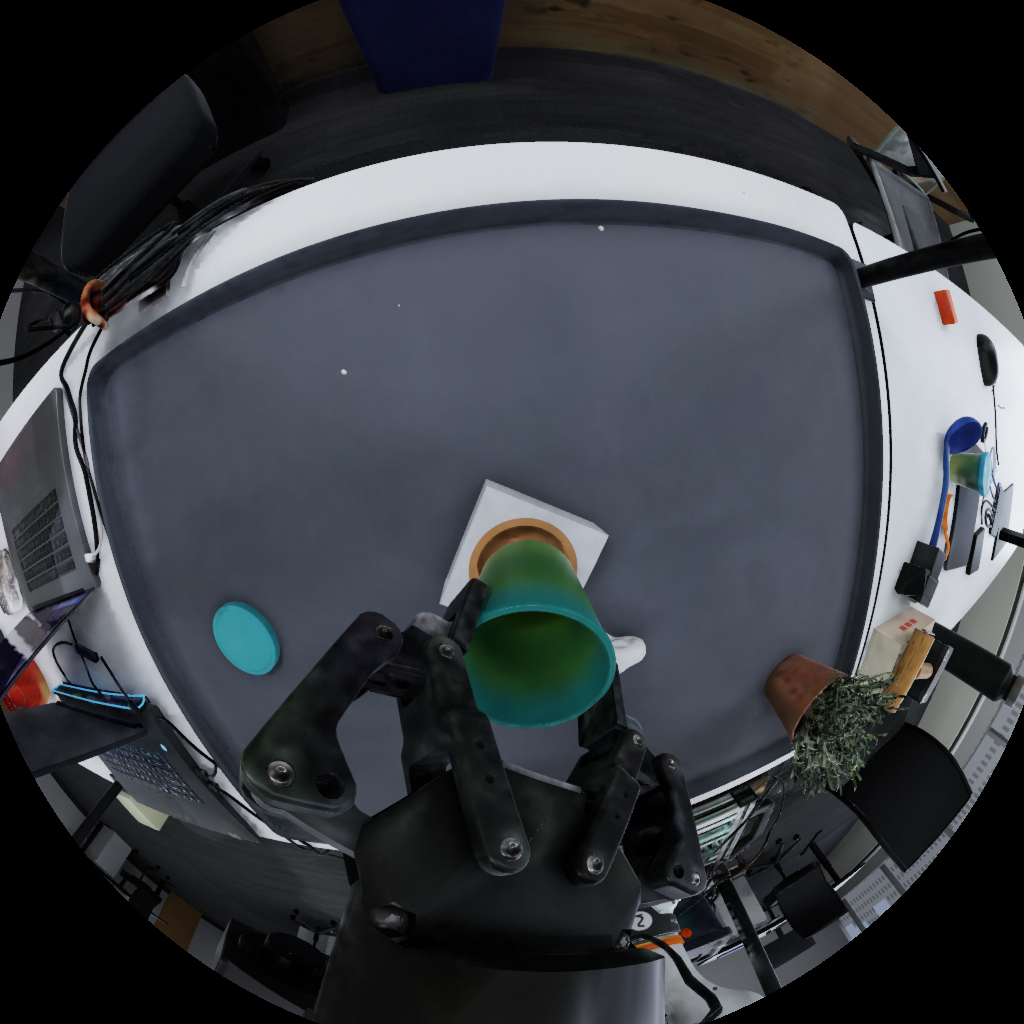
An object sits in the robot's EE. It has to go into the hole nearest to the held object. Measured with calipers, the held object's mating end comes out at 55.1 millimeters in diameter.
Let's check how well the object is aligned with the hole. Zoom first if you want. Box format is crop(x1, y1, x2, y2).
crop(370, 440, 610, 680)
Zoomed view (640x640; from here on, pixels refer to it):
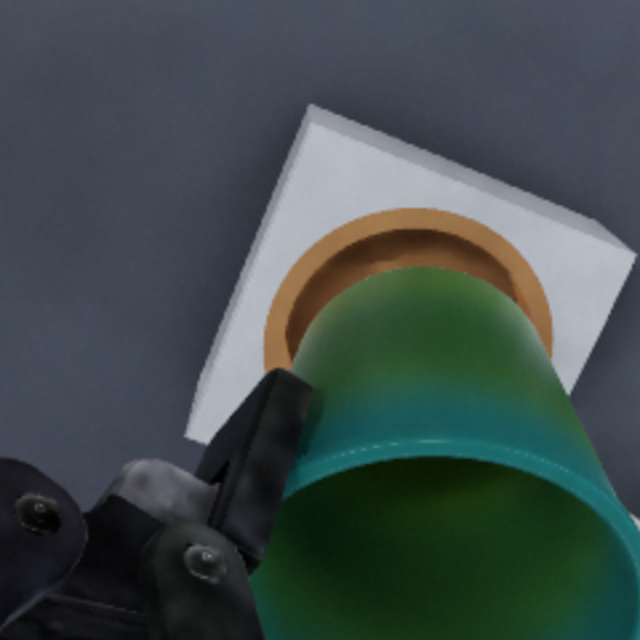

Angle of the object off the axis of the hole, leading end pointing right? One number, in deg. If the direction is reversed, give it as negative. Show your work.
Leading end at [420, 377]
50 mm back along its center line: [424, 521]
If it were straight, that would be at [455, 491]
The difference has a component of 37.9 px left
At about 6.11 px/mm, that's 37.9 / 6.11 = 6.2 mm
Its back end leans asin(6.2 / 50) = 7° that way, so its leading end points right
So: 7

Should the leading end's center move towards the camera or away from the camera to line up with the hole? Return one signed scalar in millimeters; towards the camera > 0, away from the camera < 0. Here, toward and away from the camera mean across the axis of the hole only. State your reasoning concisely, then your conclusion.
Leading end at [420, 377], hole at [410, 351]
Gap along the axis ≈ 28.0 mm
Pushed straight in, it lands at [407, 332]
Its miss has a component of 18.9 px towards the camera
Scale that way ≈ 3.95 px/mm
Offset = 18.9 / 3.95 = 4.8 mm
So: -4.8

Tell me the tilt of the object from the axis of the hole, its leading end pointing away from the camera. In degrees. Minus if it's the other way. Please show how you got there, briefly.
If it were straight, the object would be seen about 23° from end-on
It's seen about 29° from end-on
Its back end leans 29 - 23 = 6° away from the camera, so its leading end points towards the camera
So: -6
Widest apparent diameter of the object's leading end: 245 px
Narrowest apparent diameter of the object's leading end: 214 px
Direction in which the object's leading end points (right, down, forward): [0.02, -0.31, 0.95]
